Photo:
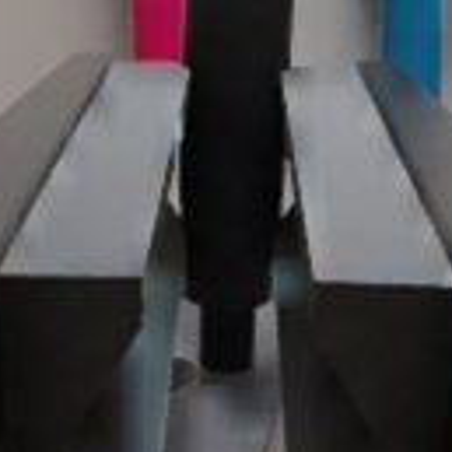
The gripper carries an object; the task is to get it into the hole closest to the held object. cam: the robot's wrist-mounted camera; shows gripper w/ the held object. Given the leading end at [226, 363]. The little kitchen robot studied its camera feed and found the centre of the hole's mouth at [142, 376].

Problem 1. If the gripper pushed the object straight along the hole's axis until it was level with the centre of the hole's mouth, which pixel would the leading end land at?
[226, 370]
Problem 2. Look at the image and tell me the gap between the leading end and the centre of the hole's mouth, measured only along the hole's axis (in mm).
1
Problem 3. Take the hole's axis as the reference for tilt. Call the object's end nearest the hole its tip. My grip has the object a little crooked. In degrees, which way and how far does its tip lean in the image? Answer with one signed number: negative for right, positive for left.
4.7°
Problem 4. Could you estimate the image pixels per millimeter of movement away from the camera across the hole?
3.5
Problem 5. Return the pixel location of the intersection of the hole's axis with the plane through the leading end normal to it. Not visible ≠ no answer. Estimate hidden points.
[141, 369]
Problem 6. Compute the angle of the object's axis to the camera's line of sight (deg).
68.2
